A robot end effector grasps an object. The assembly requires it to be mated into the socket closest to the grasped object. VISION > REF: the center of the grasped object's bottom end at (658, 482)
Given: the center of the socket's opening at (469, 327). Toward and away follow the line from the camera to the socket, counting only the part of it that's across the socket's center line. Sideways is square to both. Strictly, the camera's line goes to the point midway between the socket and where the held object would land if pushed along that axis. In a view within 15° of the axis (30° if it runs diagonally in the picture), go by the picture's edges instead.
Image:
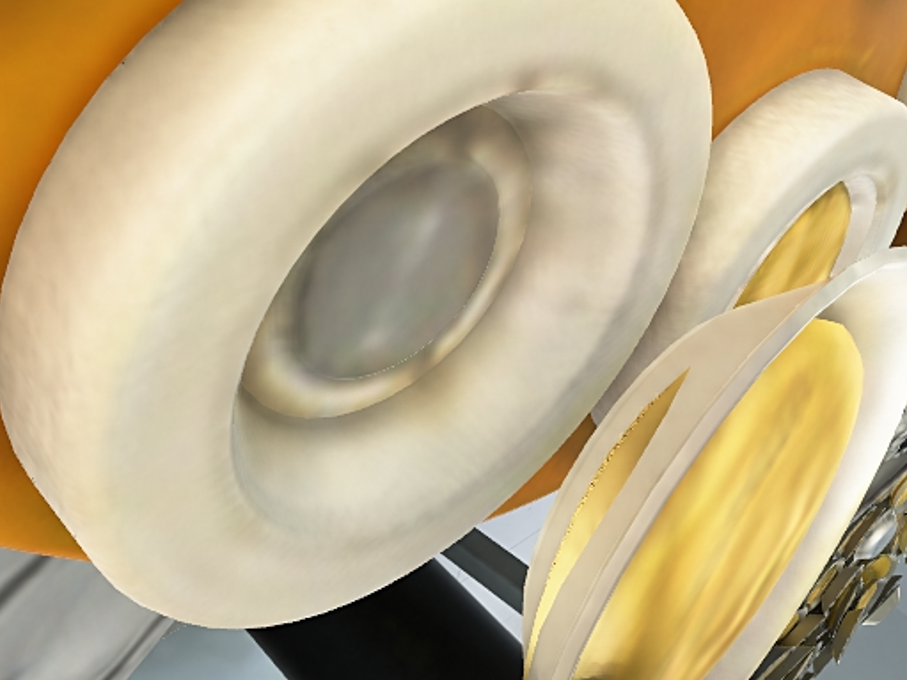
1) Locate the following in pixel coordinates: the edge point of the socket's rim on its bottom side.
(295, 532)
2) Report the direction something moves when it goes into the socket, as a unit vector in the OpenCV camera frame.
[-0.73, -0.54, 0.42]
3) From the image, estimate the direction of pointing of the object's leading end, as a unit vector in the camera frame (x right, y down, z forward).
[-0.76, -0.45, 0.48]
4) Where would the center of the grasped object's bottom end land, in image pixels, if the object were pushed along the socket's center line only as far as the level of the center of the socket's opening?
(466, 324)
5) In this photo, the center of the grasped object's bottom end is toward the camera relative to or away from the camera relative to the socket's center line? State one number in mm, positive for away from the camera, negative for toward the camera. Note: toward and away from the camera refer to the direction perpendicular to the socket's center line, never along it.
-0.9
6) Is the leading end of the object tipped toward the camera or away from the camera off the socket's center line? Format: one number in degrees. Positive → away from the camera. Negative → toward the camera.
4
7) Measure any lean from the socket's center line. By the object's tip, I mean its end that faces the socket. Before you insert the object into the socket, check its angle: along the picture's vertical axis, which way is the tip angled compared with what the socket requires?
Down
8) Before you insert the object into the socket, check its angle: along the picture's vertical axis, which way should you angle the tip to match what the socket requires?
Up
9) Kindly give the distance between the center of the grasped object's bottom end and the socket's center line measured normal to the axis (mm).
0.9 mm
